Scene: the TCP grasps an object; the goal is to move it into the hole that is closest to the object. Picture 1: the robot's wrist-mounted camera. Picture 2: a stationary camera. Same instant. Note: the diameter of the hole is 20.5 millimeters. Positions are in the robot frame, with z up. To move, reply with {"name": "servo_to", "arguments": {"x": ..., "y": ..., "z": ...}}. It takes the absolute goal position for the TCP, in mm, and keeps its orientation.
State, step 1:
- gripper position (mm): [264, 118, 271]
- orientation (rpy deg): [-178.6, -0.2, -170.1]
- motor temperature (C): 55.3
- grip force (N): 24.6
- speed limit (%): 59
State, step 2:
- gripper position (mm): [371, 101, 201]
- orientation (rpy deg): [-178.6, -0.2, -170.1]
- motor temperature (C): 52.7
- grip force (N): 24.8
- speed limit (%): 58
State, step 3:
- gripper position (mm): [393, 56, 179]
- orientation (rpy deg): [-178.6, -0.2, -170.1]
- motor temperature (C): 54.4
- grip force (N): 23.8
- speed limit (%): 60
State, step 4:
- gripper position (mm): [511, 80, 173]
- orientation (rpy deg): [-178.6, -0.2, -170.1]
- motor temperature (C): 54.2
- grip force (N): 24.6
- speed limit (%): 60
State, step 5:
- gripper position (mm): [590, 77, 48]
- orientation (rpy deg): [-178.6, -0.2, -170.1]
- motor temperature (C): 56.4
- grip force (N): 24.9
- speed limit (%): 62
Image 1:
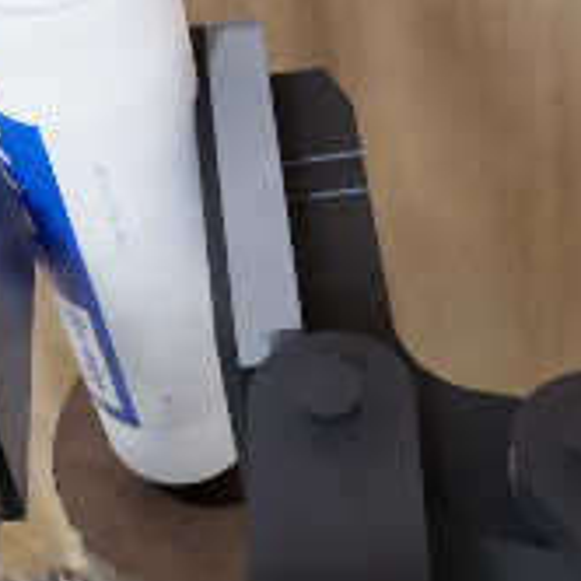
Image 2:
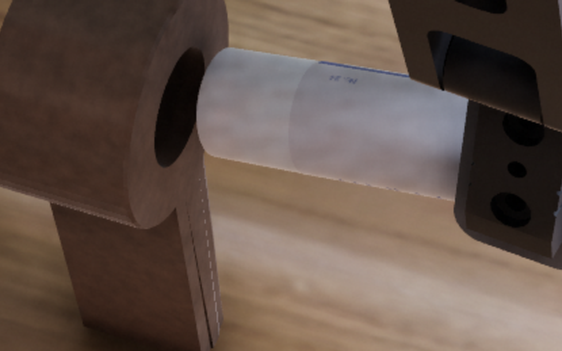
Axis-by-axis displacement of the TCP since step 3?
[197, 21, -131]

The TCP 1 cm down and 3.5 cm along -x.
{"name": "servo_to", "arguments": {"x": 555, "y": 77, "z": 38}}
